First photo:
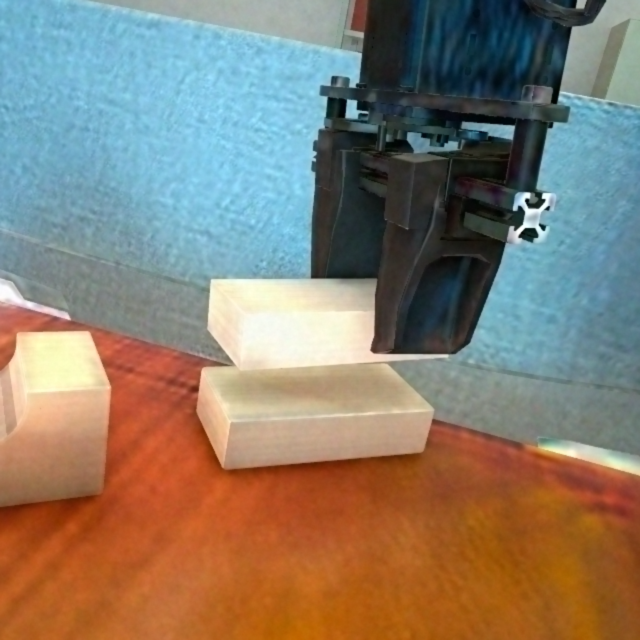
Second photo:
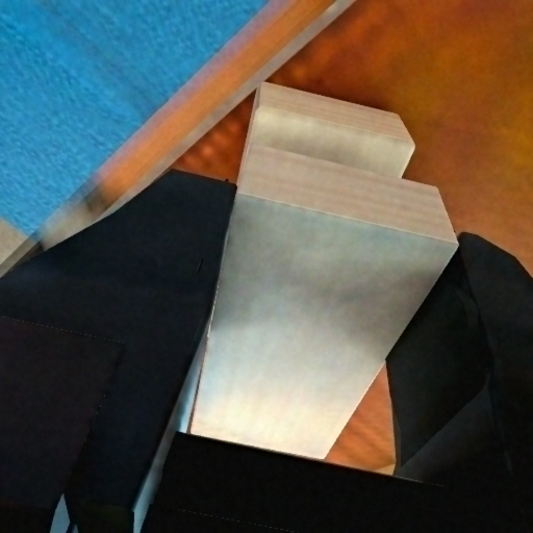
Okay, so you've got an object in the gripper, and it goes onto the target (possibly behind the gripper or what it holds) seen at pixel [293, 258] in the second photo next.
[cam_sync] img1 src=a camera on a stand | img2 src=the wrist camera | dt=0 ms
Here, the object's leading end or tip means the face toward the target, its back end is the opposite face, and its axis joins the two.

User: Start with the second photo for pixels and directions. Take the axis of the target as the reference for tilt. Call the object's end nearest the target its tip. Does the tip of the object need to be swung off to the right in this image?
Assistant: No.
